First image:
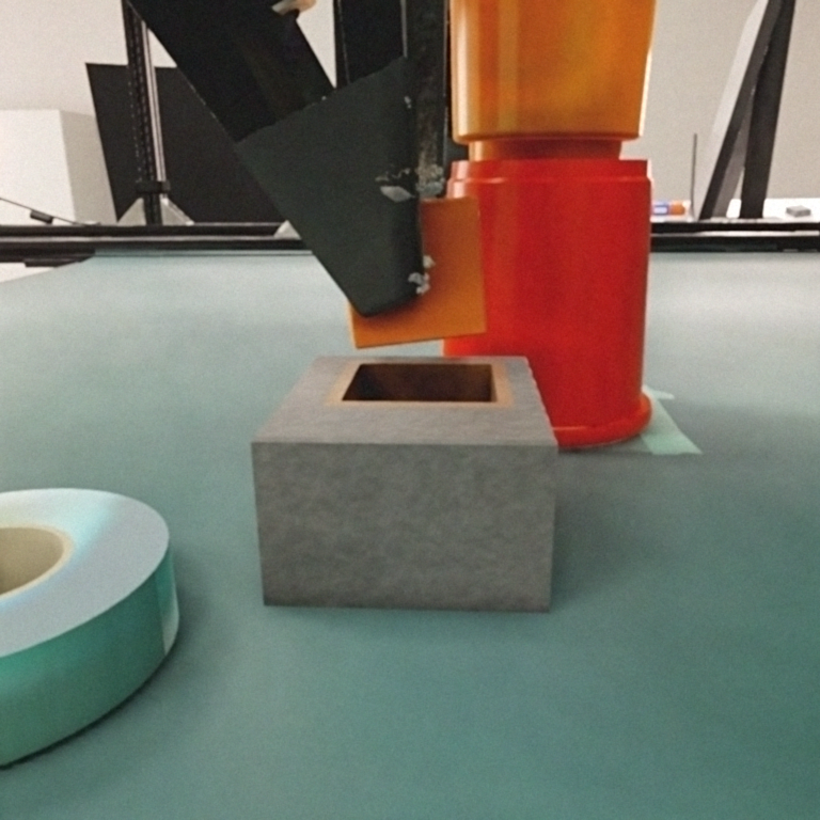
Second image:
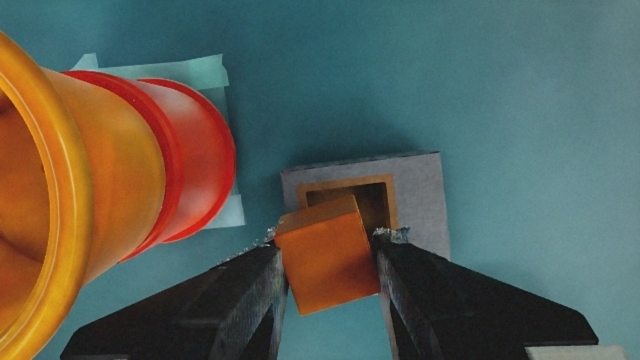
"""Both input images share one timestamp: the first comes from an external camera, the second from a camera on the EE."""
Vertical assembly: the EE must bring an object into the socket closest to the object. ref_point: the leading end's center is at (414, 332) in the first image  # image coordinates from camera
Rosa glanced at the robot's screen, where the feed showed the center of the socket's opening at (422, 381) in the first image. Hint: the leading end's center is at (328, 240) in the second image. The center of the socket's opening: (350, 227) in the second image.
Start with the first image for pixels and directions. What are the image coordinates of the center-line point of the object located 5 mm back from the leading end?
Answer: (411, 307)
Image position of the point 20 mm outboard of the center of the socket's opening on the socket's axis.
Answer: (421, 275)
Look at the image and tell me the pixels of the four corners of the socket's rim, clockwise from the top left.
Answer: (360, 363), (491, 363), (498, 402), (339, 401)
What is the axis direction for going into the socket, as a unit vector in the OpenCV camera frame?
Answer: [0.01, 0.95, 0.30]
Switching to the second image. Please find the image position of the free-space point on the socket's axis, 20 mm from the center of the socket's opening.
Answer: (354, 237)
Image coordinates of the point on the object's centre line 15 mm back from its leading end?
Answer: (328, 254)
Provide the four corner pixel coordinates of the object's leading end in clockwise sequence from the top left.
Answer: (279, 215), (353, 193), (375, 264), (303, 285)
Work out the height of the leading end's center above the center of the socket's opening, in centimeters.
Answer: 0.8
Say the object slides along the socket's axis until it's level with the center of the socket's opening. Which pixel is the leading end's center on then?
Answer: (327, 235)
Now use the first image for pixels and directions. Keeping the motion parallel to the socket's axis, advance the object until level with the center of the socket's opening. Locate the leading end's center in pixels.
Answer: (414, 370)
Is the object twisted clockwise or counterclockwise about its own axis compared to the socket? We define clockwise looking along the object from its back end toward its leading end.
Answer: counterclockwise
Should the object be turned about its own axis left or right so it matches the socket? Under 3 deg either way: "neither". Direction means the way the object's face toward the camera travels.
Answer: left
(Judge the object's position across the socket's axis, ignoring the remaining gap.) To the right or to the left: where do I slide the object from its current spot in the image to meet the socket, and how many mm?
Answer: To the right, 2 mm
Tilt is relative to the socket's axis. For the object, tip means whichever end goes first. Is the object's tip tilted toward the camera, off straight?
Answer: Yes.
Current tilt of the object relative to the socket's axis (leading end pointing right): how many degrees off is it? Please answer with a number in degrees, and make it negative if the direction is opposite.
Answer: 5
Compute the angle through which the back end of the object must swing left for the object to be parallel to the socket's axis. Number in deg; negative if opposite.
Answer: -5
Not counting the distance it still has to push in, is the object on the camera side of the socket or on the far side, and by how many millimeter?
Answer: On the far side, 8 mm.
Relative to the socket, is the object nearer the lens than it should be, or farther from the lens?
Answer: Farther
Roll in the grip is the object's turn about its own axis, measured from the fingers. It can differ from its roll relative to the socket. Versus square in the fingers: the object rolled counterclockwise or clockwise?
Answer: counterclockwise
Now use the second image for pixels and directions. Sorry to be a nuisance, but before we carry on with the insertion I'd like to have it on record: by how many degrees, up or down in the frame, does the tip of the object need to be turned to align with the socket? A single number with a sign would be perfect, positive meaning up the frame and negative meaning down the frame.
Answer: -5°
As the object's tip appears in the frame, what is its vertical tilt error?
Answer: Tip tilted up
